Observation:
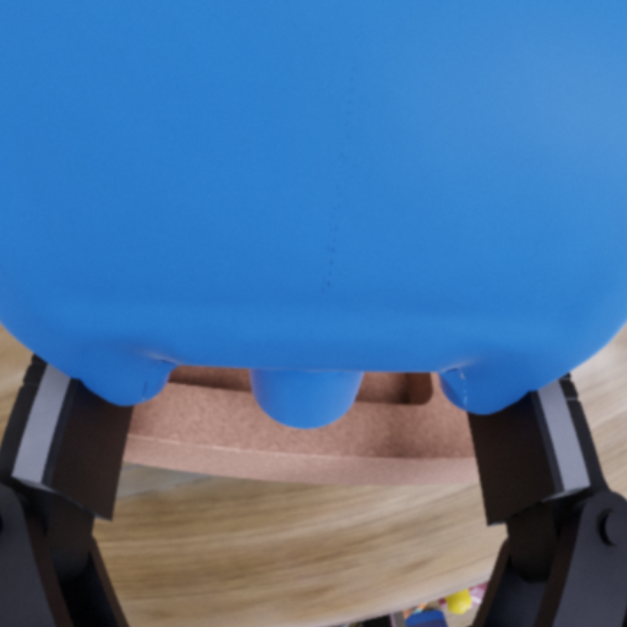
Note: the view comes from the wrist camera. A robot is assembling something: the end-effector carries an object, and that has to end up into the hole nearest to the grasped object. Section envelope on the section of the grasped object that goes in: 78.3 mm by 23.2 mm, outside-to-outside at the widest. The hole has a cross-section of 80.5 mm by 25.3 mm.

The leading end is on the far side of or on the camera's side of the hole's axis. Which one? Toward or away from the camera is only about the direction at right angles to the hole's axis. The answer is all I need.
Camera's side
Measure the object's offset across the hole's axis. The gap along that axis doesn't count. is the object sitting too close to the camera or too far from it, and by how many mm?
too close to the camera, 25.5 mm
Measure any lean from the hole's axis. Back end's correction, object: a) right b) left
a
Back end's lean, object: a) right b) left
b
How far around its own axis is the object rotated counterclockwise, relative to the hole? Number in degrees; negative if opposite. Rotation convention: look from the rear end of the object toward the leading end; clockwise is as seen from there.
1
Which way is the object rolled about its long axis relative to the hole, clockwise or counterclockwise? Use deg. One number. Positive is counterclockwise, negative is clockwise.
1
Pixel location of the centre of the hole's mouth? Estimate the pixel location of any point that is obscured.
[296, 357]
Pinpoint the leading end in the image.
[304, 382]
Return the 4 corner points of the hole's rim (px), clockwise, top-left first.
[166, 306], [423, 334], [435, 406], [145, 379]
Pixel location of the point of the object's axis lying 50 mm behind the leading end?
[335, 105]
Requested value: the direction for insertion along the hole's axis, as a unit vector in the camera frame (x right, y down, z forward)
[-0.16, 0.63, 0.76]
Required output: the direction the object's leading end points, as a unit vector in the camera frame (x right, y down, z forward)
[-0.07, 0.64, 0.77]
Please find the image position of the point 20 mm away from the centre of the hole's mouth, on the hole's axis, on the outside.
[307, 312]
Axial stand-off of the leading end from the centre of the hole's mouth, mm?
31.0 mm
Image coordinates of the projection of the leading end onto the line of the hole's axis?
[315, 281]
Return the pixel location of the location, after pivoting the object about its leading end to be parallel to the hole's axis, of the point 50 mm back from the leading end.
[383, 113]
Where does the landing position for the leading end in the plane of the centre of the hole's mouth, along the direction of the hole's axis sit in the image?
[286, 442]
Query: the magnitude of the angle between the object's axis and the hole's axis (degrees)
5 deg
